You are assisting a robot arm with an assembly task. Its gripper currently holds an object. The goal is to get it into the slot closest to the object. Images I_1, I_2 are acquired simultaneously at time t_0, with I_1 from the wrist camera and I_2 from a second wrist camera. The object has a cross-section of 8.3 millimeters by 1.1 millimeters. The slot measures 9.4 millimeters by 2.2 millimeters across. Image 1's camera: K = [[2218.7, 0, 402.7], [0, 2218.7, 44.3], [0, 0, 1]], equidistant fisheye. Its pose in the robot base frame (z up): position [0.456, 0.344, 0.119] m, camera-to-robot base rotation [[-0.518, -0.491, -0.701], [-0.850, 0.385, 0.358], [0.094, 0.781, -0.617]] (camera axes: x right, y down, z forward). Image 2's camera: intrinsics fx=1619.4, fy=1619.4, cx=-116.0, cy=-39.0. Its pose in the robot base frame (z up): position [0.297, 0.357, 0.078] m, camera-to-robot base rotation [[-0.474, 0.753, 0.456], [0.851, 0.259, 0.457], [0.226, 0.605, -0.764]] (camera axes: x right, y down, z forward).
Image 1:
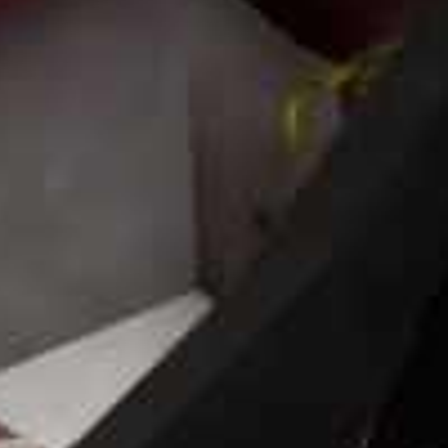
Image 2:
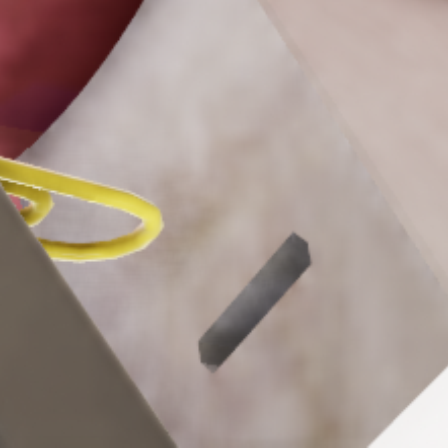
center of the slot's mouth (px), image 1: (289, 242)
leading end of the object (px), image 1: (289, 146)
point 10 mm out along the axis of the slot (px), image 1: (404, 193)
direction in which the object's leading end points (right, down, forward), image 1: [-0.84, 0.41, 0.35]
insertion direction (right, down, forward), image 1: [-0.85, 0.38, 0.36]
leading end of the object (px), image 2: (147, 241)
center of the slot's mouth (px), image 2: (252, 303)
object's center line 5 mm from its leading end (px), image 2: (72, 222)
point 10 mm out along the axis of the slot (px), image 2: (97, 270)
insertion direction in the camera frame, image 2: [0.85, 0.26, 0.46]
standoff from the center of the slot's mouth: 2.2 mm
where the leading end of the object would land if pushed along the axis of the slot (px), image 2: (179, 248)
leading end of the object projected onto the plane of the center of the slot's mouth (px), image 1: (264, 157)
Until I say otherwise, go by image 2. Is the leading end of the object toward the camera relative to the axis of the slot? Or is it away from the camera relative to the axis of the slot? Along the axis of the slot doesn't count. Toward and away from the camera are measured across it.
away
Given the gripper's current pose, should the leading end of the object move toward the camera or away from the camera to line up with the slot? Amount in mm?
toward, 6.4 mm
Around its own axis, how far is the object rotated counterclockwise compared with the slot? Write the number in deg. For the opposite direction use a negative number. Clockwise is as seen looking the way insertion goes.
-23
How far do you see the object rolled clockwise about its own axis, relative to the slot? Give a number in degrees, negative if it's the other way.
+23
